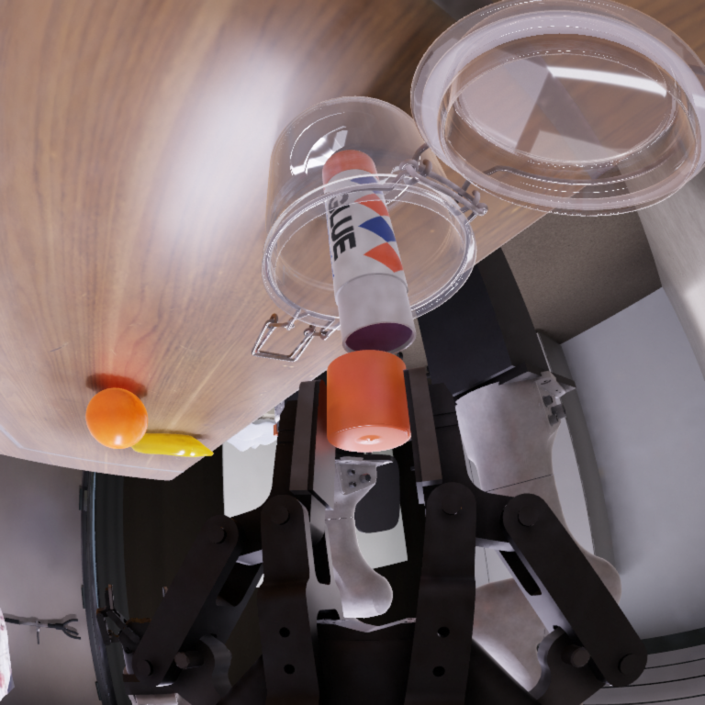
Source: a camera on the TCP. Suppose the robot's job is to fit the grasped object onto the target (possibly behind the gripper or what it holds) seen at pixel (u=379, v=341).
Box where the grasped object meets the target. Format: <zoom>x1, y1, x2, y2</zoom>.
<zoom>260, 270, 480, 490</zoom>
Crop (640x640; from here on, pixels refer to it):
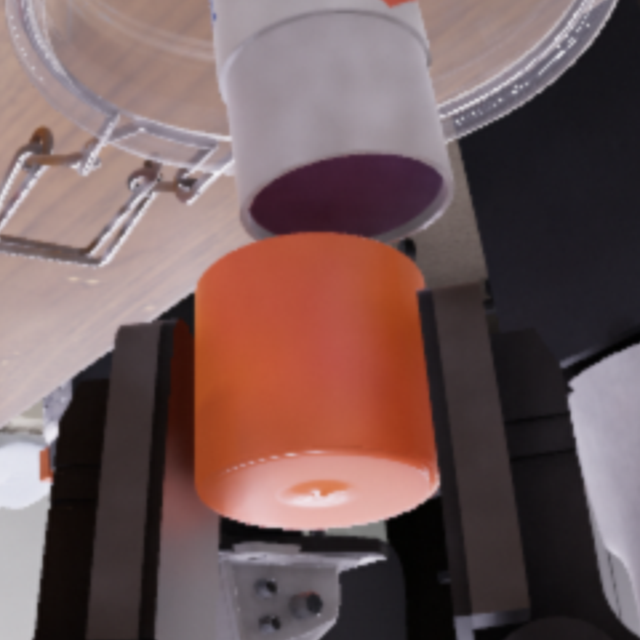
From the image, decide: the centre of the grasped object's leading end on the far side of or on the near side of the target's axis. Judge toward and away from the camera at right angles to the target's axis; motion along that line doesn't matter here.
far side
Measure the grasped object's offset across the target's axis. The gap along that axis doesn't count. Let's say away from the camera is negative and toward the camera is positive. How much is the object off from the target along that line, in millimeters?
-7.2 mm
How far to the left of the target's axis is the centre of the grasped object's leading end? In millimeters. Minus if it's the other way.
5.9
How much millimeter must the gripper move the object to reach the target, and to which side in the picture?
5.9 mm to the right
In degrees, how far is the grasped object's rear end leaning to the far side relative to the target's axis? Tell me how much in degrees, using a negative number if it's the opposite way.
-7
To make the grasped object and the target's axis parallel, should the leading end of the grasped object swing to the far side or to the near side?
near side
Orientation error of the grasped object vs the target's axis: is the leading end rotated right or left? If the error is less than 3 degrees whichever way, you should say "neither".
right
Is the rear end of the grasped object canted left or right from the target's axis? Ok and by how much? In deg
left, 4 degrees
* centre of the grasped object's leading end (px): [309, 295]
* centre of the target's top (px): [347, 207]
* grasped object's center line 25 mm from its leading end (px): [319, 496]
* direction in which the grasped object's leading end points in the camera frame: [-0.03, -0.83, 0.55]
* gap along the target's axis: 7.1 mm
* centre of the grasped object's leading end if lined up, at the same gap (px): [357, 262]
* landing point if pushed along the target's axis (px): [302, 242]
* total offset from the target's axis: 9.3 mm
